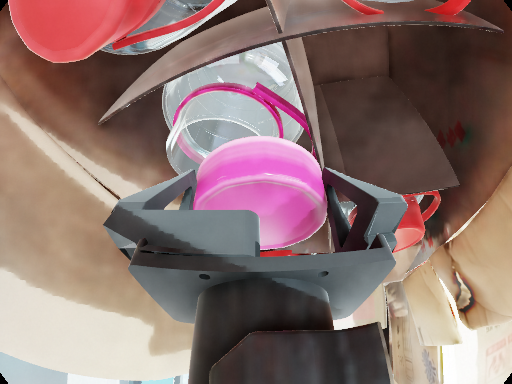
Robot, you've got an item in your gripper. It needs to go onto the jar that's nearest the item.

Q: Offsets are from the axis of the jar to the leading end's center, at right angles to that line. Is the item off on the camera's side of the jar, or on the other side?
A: the other side

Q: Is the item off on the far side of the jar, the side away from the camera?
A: Yes

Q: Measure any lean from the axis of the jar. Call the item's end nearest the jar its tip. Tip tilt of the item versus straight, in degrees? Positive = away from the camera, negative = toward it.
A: +5°

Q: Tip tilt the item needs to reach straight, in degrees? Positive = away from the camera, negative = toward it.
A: -5°

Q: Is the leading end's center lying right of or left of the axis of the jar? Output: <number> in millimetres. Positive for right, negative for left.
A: +37.1

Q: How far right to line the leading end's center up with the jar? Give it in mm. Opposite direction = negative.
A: -37.1

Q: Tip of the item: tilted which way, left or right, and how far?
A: 4° to the left

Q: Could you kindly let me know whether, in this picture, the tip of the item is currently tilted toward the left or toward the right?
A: The tip is tilted toward the left.
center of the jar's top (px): (220, 162)
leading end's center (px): (259, 187)
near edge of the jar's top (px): (222, 115)
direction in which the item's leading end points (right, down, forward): [-0.01, -0.77, 0.64]
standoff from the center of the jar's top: 11.3 mm
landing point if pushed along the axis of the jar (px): (260, 177)
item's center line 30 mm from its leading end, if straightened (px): (257, 217)
